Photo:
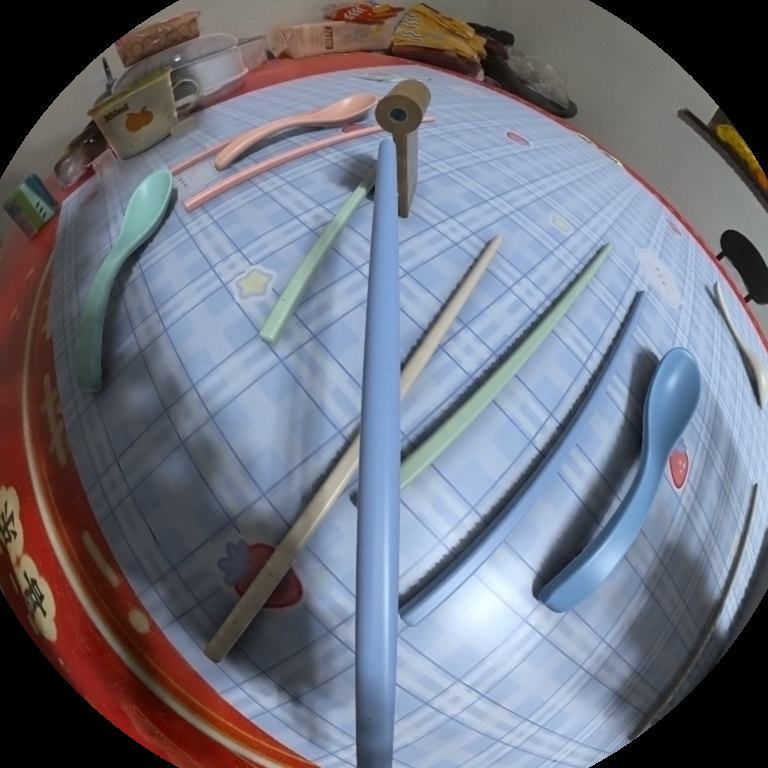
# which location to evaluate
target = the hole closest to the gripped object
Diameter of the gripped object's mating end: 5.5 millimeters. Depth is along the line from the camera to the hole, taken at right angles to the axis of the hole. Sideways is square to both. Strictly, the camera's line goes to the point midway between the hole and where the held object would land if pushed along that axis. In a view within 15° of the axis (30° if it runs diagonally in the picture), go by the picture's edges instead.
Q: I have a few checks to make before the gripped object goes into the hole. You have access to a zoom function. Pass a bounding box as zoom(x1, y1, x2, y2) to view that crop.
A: zoom(330, 70, 440, 180)
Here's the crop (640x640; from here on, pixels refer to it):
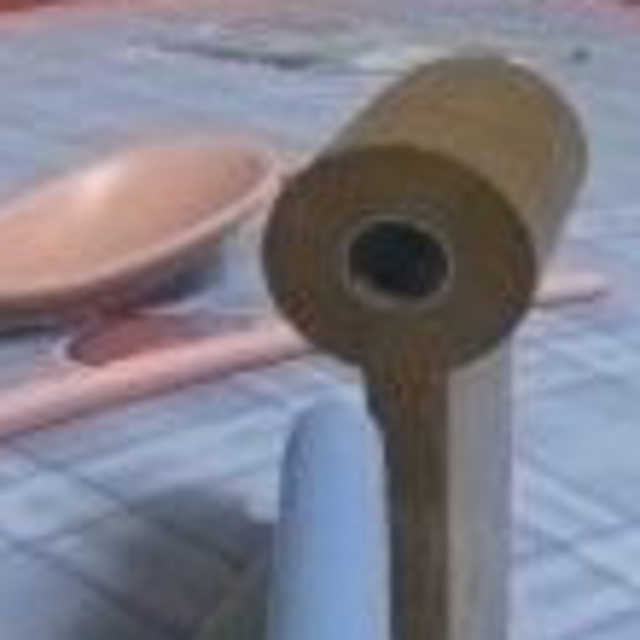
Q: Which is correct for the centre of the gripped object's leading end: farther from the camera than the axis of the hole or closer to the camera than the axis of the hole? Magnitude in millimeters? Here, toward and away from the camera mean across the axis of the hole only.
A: 3.2 mm closer
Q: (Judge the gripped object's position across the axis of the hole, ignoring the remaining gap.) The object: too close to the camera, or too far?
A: Too close
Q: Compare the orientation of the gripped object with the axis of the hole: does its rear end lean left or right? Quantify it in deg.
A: 11 deg right
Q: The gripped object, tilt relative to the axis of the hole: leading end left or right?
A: Left
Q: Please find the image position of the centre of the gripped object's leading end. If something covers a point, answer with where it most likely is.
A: (335, 409)
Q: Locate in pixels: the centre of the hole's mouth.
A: (396, 263)
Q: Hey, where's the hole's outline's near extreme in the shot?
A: (420, 226)
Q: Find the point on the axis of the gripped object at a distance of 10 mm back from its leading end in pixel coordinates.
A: (333, 484)
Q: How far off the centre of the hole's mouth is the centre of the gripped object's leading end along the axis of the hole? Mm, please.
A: 36.4 mm
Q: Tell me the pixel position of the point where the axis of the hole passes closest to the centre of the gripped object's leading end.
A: (283, 438)
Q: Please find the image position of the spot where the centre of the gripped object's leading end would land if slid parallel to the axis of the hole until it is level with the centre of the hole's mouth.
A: (438, 241)
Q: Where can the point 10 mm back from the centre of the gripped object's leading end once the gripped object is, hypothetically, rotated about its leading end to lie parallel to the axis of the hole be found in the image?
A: (295, 477)
